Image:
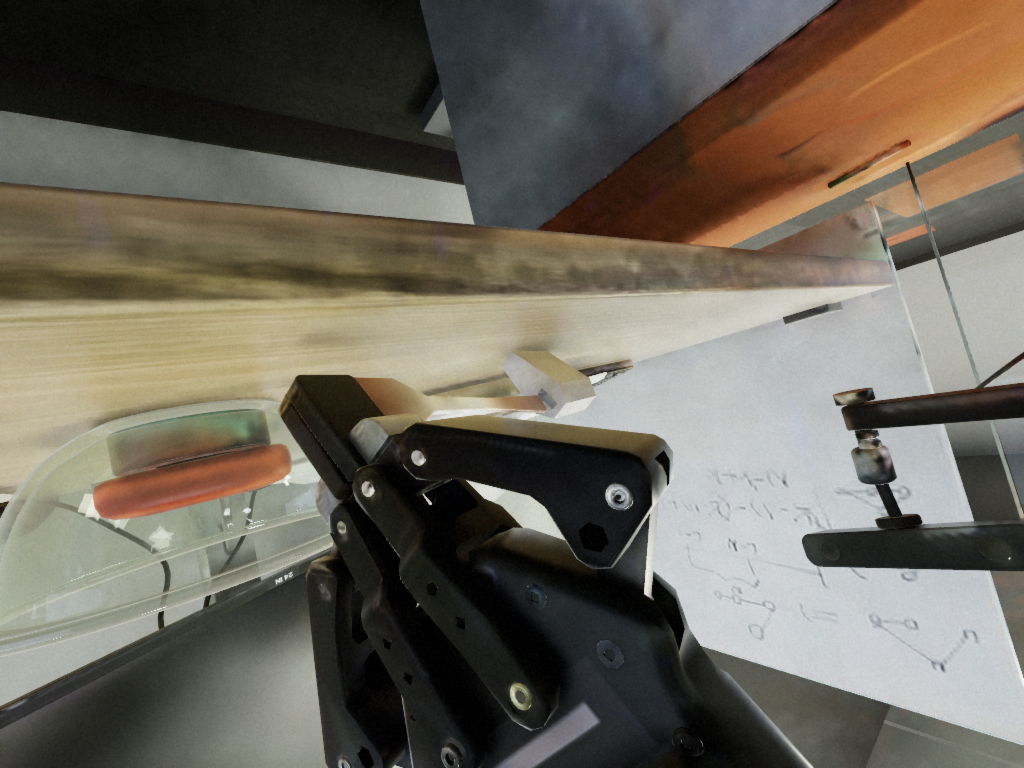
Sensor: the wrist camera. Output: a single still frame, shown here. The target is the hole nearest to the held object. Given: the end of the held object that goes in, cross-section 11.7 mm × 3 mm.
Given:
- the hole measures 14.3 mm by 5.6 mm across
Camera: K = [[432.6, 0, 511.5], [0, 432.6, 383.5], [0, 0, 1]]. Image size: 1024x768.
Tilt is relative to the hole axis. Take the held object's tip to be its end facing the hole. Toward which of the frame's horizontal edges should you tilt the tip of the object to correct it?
Toward the top edge
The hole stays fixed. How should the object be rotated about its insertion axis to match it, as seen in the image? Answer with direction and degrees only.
counterclockwise 14.2 degrees
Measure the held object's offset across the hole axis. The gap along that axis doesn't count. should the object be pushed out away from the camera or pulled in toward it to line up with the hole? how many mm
pulled in toward the camera, 2 mm
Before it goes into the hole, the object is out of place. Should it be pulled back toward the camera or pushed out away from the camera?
Pulled back
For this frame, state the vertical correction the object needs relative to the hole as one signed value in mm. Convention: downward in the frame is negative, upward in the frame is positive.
+2 mm
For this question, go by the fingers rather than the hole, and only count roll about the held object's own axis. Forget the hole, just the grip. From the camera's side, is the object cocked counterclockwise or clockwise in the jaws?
clockwise
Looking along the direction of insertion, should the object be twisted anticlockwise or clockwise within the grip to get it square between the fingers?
anticlockwise
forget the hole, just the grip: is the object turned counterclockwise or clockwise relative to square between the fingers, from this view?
clockwise
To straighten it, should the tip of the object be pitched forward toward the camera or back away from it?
The tip should be pitched forward toward the camera.
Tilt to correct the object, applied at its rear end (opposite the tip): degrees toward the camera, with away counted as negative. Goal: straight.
-4.1°
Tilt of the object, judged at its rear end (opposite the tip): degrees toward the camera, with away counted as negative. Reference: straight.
4.1°
